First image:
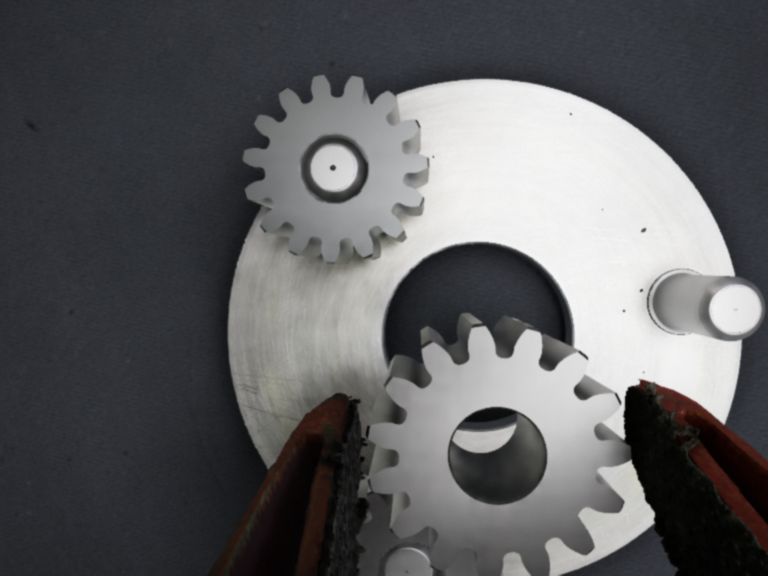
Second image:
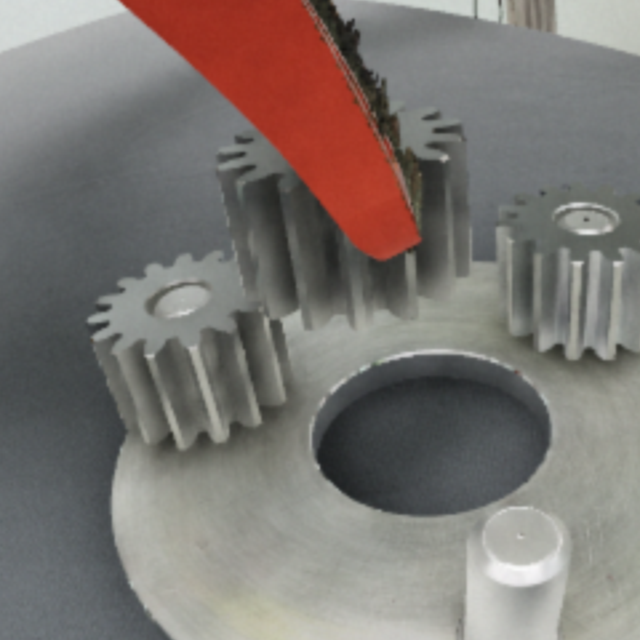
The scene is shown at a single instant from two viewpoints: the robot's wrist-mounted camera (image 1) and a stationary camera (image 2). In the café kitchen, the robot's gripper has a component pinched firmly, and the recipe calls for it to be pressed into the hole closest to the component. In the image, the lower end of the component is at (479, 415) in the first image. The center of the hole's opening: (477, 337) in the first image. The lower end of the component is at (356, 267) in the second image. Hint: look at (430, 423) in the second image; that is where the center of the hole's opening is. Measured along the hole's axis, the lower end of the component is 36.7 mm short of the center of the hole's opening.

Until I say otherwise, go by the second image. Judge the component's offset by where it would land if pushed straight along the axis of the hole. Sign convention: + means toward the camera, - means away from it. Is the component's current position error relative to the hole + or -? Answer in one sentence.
The error is -.

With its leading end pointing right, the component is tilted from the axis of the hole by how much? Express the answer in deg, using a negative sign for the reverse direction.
-1

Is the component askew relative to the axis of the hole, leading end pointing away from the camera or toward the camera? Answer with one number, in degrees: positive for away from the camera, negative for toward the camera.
0

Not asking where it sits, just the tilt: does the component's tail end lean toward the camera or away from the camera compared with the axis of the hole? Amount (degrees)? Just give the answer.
0 deg

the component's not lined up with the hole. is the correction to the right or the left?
to the right
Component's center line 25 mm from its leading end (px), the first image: (497, 455)
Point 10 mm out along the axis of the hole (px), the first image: (481, 342)
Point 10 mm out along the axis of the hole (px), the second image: (428, 385)
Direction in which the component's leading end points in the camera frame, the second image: [0.19, 0.78, 0.60]
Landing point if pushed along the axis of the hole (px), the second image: (376, 418)
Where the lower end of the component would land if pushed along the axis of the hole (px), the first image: (465, 379)

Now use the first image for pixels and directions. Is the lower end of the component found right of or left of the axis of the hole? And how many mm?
Left, 3.1 mm
